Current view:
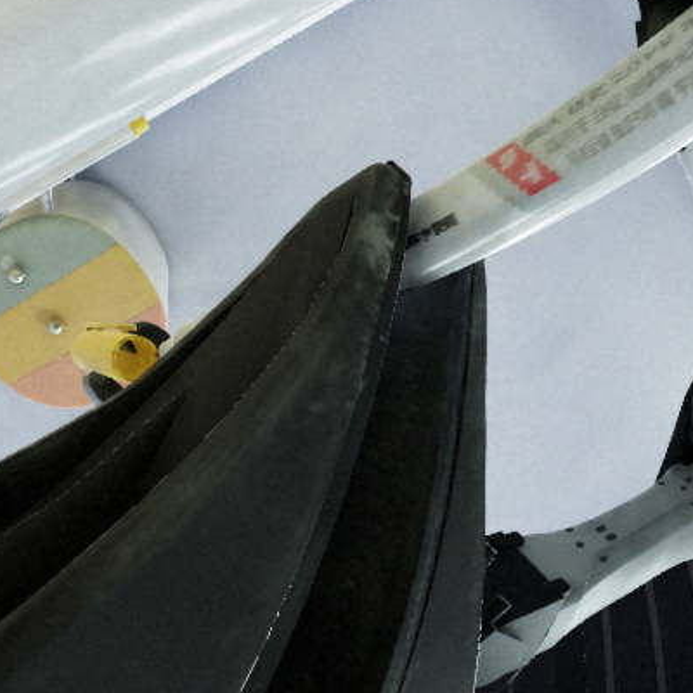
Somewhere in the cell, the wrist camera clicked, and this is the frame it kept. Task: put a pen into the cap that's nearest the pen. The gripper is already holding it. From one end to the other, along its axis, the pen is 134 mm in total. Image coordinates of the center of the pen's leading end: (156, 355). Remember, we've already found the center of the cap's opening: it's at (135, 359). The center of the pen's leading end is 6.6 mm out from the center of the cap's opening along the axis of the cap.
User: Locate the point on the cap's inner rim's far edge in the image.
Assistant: (155, 362)
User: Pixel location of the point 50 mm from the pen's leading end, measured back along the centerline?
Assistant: (331, 284)
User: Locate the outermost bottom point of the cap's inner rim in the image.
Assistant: (132, 379)
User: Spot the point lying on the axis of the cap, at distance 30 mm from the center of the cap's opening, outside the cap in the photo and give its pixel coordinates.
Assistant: (191, 369)
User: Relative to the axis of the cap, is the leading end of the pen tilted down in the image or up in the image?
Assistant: Down
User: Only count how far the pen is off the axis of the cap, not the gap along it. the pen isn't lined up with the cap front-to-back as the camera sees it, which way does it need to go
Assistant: forward, toward the camera
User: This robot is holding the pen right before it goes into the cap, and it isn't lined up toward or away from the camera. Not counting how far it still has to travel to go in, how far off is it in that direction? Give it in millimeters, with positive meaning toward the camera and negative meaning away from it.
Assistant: -2.3 mm
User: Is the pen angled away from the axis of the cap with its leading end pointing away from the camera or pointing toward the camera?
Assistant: Toward
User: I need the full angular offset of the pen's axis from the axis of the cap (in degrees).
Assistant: 16 deg
